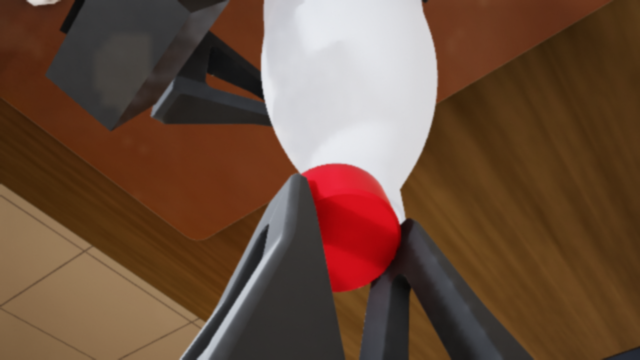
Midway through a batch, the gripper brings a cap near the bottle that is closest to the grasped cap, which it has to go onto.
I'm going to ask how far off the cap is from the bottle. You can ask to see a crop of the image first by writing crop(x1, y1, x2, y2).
crop(180, 60, 430, 310)
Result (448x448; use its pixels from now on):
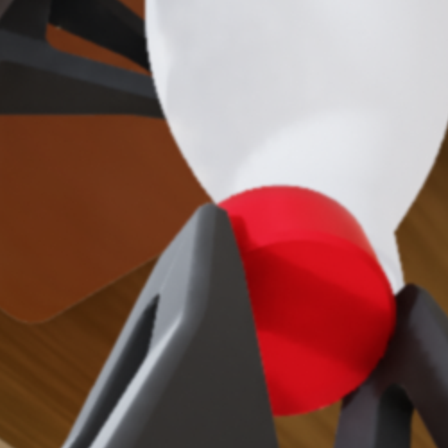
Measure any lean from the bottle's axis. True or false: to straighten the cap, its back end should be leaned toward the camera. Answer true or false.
false
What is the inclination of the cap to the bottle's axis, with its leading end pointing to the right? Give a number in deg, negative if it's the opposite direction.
-8
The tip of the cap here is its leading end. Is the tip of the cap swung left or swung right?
It's swung left.
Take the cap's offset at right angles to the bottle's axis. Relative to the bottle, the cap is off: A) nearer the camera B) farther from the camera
A
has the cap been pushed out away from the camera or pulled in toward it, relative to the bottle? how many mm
pulled in toward the camera, 12 mm
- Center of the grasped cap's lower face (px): x=272, y=276
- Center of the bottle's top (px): x=330, y=294
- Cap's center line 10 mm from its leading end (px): x=283, y=311
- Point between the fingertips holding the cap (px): x=294, y=273
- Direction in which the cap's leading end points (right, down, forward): [-0.14, -0.44, 0.89]
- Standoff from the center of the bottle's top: 0.7 cm
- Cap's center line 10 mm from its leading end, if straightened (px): x=275, y=324
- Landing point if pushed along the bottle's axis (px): x=271, y=246
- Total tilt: 15°
